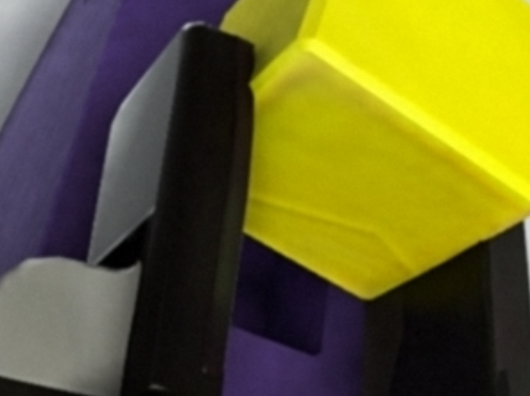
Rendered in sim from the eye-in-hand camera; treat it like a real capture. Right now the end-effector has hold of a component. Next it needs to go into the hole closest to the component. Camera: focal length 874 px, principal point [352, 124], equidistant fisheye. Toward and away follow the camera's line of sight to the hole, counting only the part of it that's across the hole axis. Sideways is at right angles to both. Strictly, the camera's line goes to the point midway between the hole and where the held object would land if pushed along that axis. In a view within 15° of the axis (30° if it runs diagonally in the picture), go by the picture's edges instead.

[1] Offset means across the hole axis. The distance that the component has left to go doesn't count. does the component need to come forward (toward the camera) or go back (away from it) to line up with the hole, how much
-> forward, 2 mm
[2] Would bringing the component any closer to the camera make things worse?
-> No
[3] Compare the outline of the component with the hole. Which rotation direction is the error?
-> Clockwise
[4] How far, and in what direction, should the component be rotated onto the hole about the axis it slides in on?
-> 7 degrees counterclockwise
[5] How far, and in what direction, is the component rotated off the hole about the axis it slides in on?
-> 7 degrees clockwise
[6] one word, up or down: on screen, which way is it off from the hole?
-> up
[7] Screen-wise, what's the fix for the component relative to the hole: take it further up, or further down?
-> Take it further down on the screen.
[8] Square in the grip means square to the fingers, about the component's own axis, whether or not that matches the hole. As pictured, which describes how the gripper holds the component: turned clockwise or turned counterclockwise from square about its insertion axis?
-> It's held turned clockwise from square.
